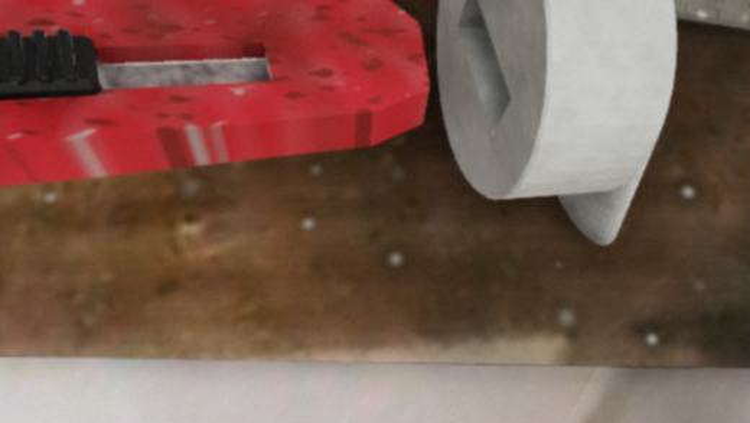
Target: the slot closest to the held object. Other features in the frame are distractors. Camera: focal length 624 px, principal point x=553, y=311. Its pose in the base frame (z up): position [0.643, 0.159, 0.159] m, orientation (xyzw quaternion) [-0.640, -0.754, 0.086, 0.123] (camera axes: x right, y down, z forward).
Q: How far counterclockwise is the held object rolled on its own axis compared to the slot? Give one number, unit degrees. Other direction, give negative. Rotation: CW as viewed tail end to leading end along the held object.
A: 1

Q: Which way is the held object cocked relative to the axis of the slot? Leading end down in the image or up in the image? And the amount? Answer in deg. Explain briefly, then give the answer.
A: Leading end at x=422, y=63
50 mm back along its center line: x=121, y=75
If it were straight, that would be at x=114, y=53
The difference has a component of 23.4 px down in the image
At about 6.88 px/mm, that's 23.4 / 6.88 = 3.4 mm
Its tail end leans asin(3.4 / 50) = 4° that way, so its leading end points up in the image
So: up, 4°

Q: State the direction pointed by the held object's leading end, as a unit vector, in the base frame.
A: [-0.44, 0.86, -0.25]

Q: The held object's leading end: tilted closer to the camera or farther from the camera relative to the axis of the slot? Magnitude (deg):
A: closer, 3°

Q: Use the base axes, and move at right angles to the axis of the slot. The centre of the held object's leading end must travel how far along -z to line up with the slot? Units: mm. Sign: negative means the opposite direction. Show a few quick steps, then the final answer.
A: Move down in the image ≈ -0.8 mm, along [0.77, 0.14, -0.62]
Move farther from the camera ≈ -1.7 mm, along [-0.48, -0.52, -0.71]
z: -0.8 × -0.62 + -1.7 × -0.71 = 1.7 mm
So: -1.7

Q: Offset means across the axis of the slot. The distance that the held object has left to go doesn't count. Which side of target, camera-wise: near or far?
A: Far.

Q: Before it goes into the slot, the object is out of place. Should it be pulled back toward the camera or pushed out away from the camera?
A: Pulled back

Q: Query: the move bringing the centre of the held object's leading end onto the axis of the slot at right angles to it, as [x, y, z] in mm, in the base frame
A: [0.2, 0.8, 1.7]

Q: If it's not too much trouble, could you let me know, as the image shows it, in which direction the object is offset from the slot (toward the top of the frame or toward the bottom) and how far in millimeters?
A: Toward the bottom of the frame, 0.8 mm

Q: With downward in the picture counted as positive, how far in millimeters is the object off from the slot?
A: +0.8 mm

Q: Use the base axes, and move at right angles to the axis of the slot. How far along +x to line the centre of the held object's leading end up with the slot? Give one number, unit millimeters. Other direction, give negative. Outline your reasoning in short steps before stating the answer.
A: Move down in the image ≈ -0.8 mm, along [0.77, 0.14, -0.62]
Move farther from the camera ≈ -1.7 mm, along [-0.48, -0.52, -0.71]
x: -0.8 × 0.77 + -1.7 × -0.48 = 0.2 mm
So: 0.2
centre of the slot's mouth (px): x=482, y=60
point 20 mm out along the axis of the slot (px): x=382, y=56
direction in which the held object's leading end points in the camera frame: [0.90, -0.20, 0.40]
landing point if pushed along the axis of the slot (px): x=479, y=64
